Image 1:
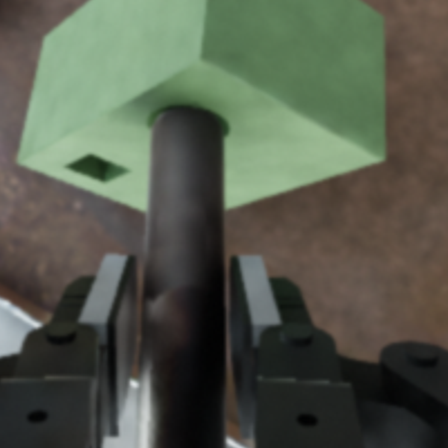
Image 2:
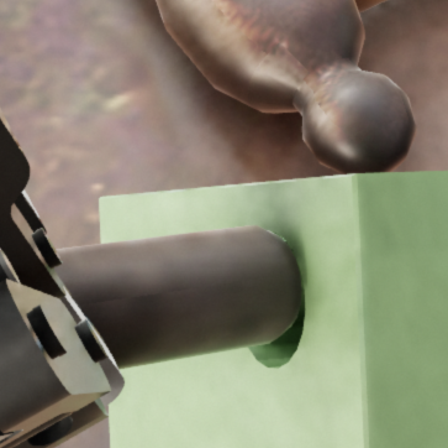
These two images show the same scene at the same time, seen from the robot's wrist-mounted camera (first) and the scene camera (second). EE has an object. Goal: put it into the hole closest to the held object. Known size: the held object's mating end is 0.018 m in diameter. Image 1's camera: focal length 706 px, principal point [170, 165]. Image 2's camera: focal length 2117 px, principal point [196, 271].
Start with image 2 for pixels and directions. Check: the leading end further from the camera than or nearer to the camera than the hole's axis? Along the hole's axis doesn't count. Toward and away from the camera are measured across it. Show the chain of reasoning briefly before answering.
Image 2: leading end at [274, 282], hole at [269, 299]
Image 1: leading end at [187, 121], hole at [188, 126]
Let g be the gap along the axis, d the offset away from image 2's camera, and s the offset downward in image 2
s ≈ -2.6 mm
In image 2 it looks -0.9 mm out along the axis: 0.87 g + 0.5 d = -0.9
In image 1 it looks -0.3 mm across the axis (right is positive): -0.57 d + 0.82 s = -0.3
Solving: g = 0.8 mm, d = -3.2 mm
Answer: nearer
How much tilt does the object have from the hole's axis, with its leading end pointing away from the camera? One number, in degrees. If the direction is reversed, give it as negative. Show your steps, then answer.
Leading end at [274, 282]
30 mm back along its center line: [99, 307]
If it were straight, that would be at [94, 292]
The difference has a component of 3.3 px nearer to the camera
At about 2.97 px/mm, that's 3.3 / 2.97 = 1.1 mm
Its rear end leans asin(1.1 / 30) = 2° that way, so its leading end points further from the camera
Answer: 2
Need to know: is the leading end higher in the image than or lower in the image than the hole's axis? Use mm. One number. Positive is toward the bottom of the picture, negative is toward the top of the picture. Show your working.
Leading end at [274, 282], hole at [269, 299]
Gap along the axis ≈ 0.9 mm
Pushed straight in, it lands at [279, 281]
Its miss has a component of 17.2 px toward the top of the picture
Scale that way ≈ 6.61 px/mm
Offset = 17.2 / 6.61 = 2.6 mm
Answer: -2.6
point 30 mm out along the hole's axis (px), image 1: [175, 240]
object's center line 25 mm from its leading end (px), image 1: [185, 218]
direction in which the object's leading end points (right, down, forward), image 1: [0.03, -0.92, 0.40]
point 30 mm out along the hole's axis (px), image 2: [91, 310]
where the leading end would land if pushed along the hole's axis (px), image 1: [188, 118]
